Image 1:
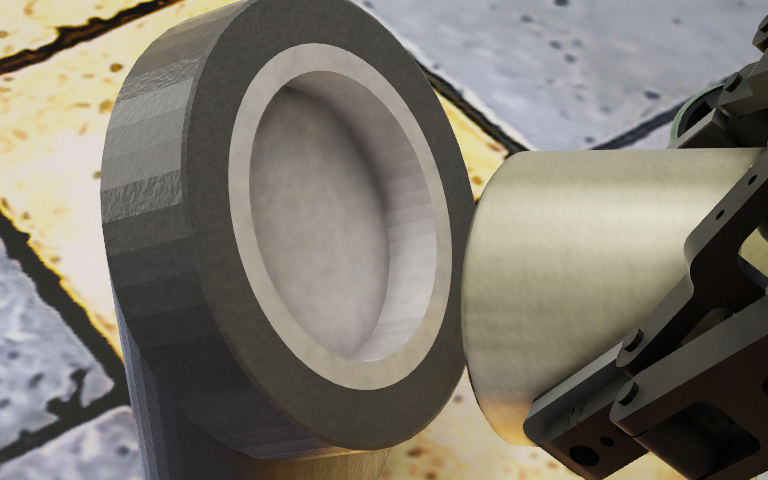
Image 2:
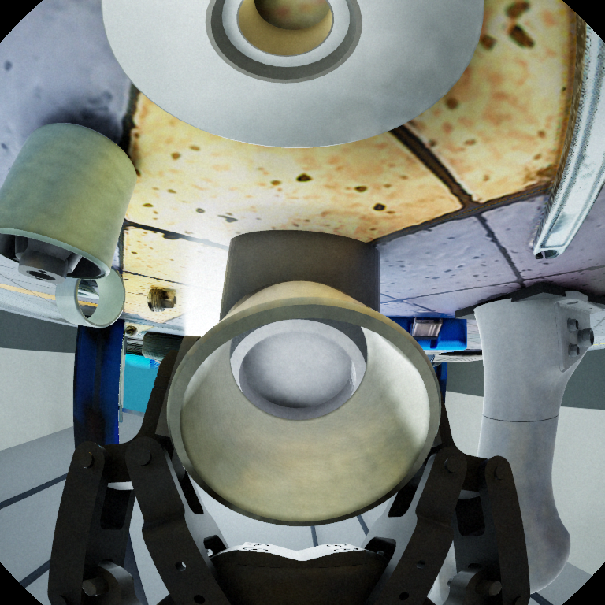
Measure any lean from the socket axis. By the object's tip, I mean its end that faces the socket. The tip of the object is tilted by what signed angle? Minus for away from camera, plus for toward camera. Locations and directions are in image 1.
+7°
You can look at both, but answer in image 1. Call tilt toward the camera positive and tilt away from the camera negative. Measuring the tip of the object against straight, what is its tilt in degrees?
+7°
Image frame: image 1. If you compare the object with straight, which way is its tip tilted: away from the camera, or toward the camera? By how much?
Toward the camera, 7 degrees
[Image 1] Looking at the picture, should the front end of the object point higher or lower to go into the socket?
lower
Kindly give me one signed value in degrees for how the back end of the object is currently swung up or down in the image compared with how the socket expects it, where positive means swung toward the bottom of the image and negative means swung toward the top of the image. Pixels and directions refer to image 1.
+12°
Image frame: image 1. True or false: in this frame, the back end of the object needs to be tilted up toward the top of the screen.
True
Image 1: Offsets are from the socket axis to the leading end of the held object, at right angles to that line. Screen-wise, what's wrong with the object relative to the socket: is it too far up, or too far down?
It's too far down on the screen.
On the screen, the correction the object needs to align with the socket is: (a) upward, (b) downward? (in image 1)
(a) upward
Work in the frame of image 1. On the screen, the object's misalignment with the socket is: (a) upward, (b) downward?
(b) downward
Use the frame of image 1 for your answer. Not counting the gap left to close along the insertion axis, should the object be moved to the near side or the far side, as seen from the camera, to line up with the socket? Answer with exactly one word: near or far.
near
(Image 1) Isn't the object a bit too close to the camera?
No
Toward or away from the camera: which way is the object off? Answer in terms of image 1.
Away from the camera
